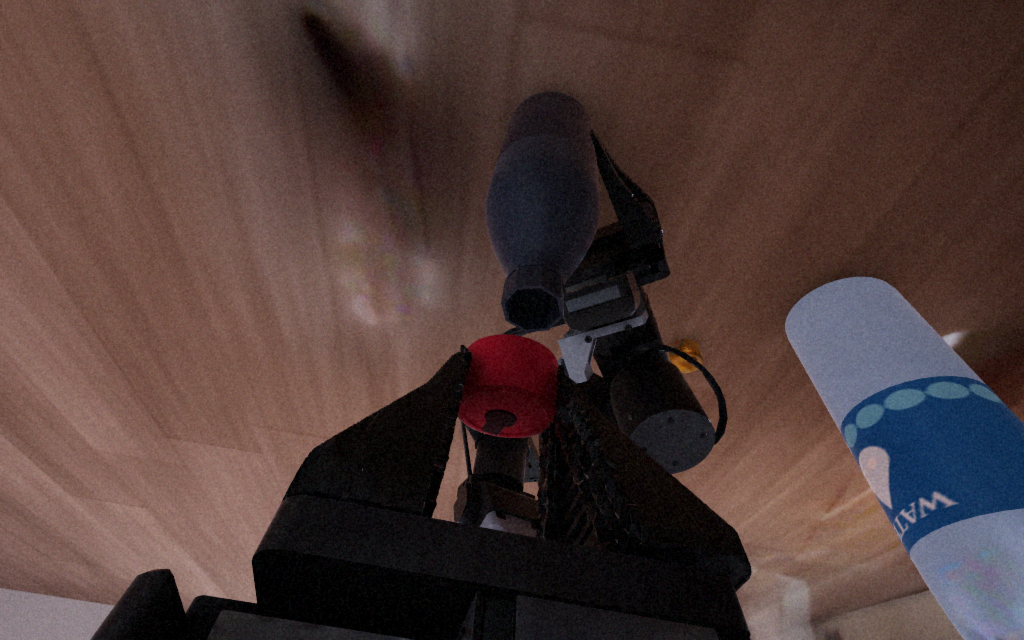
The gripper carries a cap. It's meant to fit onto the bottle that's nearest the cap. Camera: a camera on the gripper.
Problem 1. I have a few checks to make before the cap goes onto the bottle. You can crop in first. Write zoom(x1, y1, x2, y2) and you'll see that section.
zoom(390, 200, 670, 480)
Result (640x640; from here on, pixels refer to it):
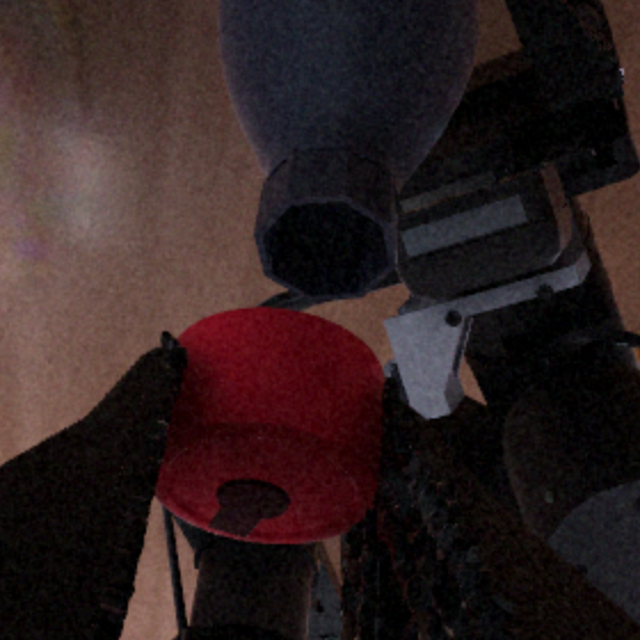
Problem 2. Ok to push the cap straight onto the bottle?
No. Swing the cap's back end 6° toward the camera, pivoting on its leading end. Shift the cap 5.8 mm right and 10.1 mm away from the camera. Then guide it straight on.
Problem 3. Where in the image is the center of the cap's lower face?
(275, 376)
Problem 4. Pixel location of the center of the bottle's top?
(325, 250)
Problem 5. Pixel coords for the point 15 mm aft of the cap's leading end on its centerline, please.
(264, 465)
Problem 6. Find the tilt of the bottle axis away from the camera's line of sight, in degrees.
41°
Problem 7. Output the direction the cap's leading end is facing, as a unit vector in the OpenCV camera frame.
[0.10, -0.74, 0.66]
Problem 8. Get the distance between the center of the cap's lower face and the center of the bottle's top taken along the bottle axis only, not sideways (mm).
40.6 mm
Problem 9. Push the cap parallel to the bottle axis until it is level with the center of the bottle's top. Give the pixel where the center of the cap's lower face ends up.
(298, 203)
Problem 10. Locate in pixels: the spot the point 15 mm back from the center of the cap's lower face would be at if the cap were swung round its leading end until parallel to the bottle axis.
(264, 459)
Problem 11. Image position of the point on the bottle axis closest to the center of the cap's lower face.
(308, 425)
